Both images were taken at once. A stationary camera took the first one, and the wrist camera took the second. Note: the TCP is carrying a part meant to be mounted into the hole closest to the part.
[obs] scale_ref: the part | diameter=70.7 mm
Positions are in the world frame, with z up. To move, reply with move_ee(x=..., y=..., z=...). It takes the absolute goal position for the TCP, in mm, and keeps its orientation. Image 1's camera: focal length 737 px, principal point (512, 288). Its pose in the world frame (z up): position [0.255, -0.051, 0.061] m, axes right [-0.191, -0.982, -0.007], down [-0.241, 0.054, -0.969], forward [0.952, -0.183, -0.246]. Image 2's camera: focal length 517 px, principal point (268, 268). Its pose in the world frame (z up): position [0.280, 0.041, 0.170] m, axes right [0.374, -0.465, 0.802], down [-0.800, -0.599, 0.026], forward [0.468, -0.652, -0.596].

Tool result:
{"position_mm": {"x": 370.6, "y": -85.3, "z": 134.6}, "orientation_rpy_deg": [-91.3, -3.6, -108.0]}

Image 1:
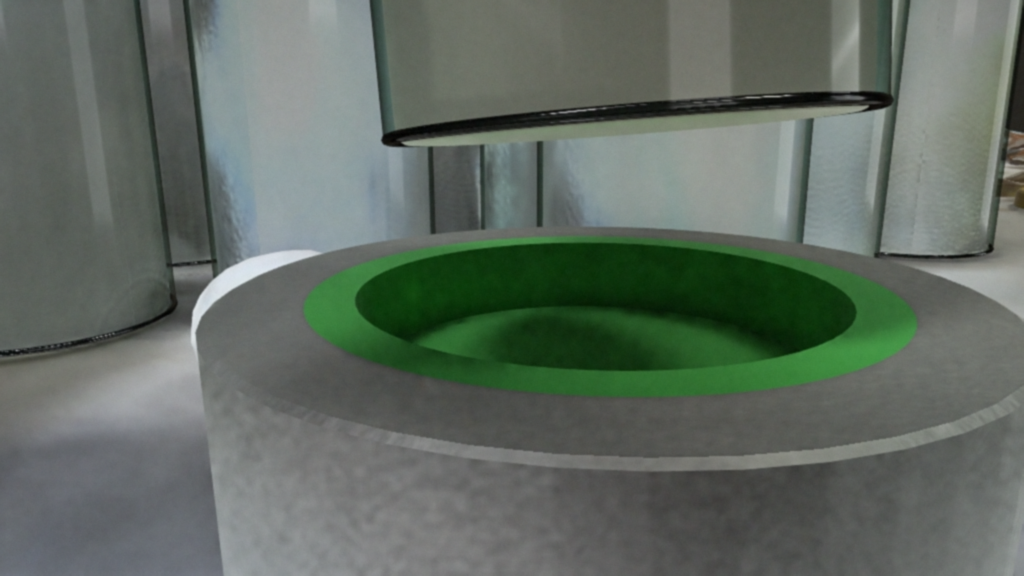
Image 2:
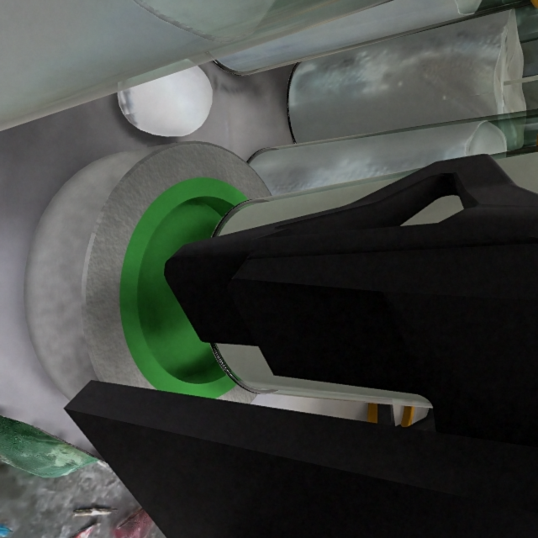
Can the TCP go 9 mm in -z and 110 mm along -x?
move_ee(x=260.6, y=-85.3, z=125.6)
